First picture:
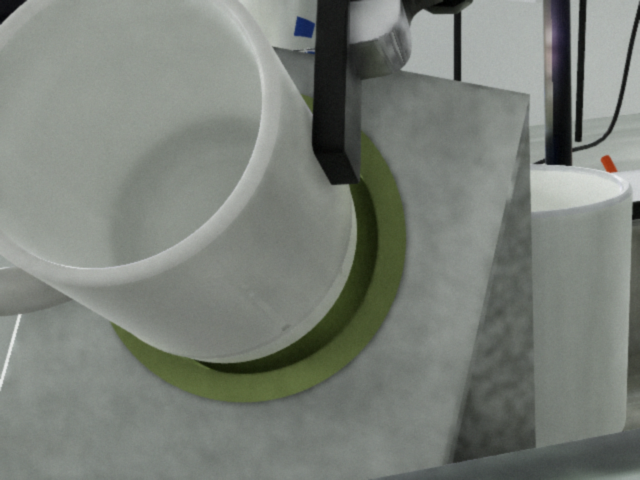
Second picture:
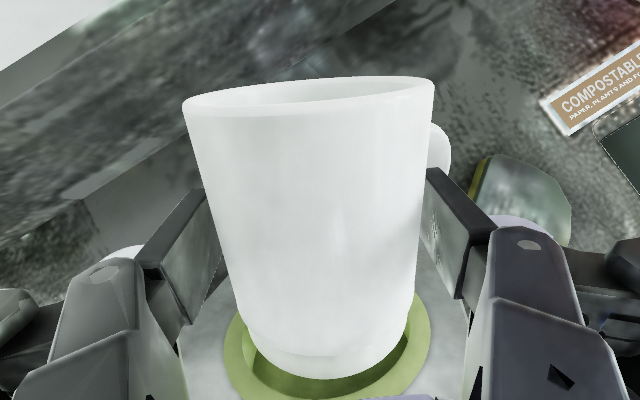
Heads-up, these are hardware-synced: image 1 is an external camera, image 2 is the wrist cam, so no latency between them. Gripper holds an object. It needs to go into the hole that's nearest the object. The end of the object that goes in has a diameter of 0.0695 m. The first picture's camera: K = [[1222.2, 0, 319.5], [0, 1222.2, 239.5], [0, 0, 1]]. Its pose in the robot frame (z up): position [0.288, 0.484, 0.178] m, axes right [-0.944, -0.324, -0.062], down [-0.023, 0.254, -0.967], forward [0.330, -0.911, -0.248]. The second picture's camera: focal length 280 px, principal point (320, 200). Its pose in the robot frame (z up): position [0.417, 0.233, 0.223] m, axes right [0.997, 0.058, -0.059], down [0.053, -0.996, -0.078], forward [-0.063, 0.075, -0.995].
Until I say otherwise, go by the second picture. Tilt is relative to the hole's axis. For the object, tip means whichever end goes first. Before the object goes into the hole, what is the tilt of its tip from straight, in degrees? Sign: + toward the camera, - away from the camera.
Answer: -7°

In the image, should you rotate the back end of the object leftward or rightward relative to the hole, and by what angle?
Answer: Leftward, 3°

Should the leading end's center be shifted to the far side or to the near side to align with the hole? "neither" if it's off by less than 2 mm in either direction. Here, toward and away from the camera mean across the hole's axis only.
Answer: neither

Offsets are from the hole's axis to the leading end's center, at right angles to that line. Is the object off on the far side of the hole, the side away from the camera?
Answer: Yes

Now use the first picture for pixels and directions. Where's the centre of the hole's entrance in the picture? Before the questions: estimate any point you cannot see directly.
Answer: (246, 241)

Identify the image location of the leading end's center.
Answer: (234, 240)

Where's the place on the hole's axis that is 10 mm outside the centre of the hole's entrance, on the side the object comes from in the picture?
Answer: (237, 234)

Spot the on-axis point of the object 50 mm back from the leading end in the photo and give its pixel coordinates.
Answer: (170, 176)

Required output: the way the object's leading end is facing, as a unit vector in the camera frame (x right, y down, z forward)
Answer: [0.22, 0.29, 0.93]

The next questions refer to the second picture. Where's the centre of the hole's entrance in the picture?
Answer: (324, 316)

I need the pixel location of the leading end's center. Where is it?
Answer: (326, 302)

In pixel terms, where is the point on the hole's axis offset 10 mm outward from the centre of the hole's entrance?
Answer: (321, 297)

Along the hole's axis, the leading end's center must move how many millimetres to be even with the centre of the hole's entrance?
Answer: 6 mm

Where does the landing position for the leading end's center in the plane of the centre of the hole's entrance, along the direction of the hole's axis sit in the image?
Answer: (328, 314)

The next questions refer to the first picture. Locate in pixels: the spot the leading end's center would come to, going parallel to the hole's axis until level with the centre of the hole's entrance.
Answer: (240, 244)

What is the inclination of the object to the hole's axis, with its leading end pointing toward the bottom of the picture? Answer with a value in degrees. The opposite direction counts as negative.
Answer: +7

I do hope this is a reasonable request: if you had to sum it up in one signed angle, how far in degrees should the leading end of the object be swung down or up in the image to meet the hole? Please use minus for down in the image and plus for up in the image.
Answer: +7°
